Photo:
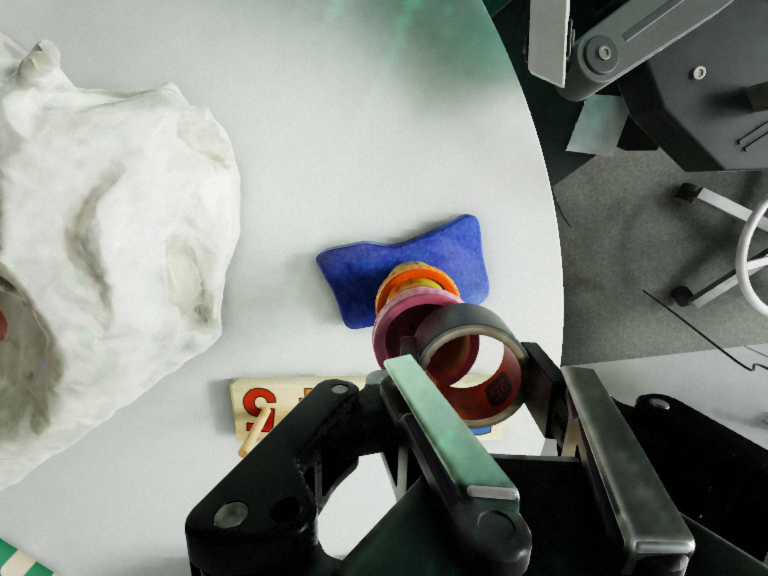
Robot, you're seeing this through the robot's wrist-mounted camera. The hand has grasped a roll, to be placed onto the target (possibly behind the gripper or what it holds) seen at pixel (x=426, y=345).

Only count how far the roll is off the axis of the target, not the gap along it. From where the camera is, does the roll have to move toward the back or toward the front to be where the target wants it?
front
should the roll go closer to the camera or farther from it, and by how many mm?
closer to the camera, 7 mm
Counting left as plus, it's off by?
-15 mm
